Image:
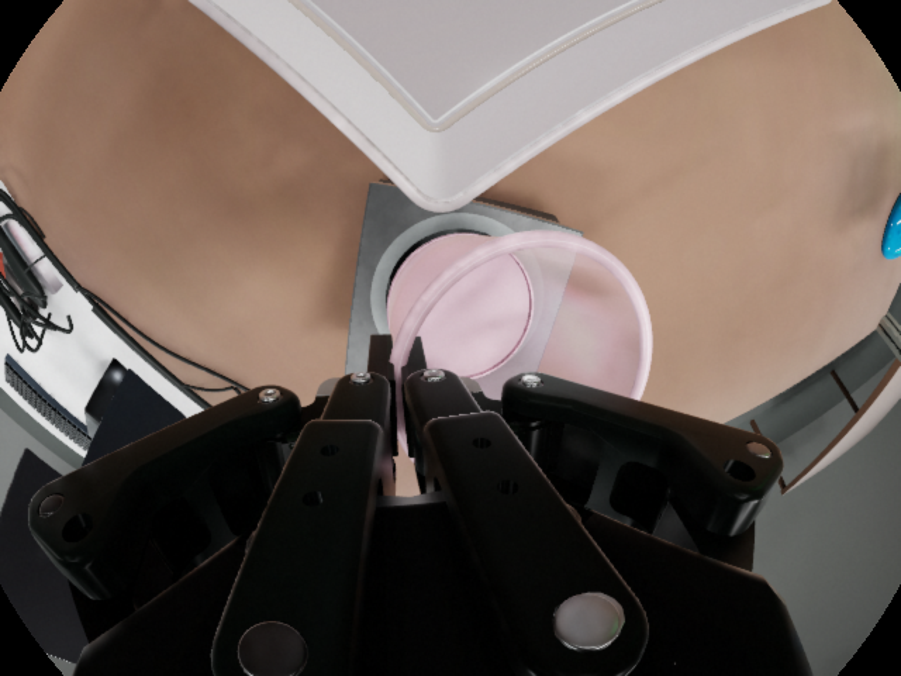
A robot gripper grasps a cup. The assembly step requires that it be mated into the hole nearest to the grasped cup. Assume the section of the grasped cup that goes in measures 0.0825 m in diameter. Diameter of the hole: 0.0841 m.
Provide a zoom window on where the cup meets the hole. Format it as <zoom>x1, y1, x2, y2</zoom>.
<zoom>260, 180, 570, 490</zoom>
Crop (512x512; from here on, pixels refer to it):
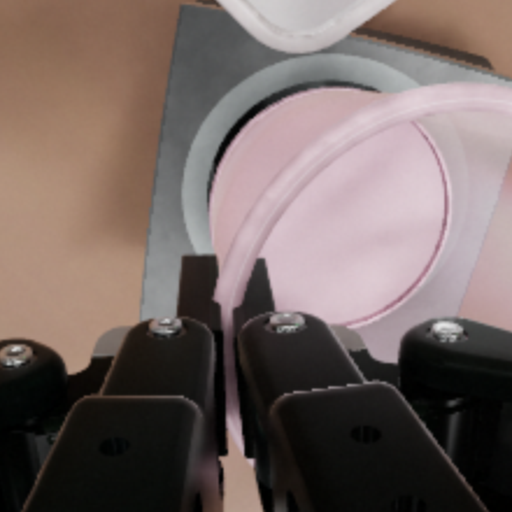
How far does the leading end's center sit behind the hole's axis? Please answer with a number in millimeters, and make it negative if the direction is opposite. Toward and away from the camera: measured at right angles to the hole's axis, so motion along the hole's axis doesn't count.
0
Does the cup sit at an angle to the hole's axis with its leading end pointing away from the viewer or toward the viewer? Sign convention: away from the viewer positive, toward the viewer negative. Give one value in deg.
4.6
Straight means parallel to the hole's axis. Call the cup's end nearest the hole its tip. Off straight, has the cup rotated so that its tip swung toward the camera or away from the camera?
Away from the camera
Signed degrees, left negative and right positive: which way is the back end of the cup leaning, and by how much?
+10.1°
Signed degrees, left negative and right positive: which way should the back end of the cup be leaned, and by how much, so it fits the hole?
-10.1°
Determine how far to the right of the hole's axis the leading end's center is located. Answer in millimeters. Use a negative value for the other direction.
1
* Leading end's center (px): (334, 212)
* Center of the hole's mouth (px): (328, 201)
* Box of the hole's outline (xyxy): [207, 80, 446, 306]
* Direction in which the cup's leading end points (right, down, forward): [-0.22, -0.31, 0.93]
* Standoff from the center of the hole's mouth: 11 mm
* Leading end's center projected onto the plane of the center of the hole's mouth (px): (331, 202)
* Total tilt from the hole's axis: 11.1°
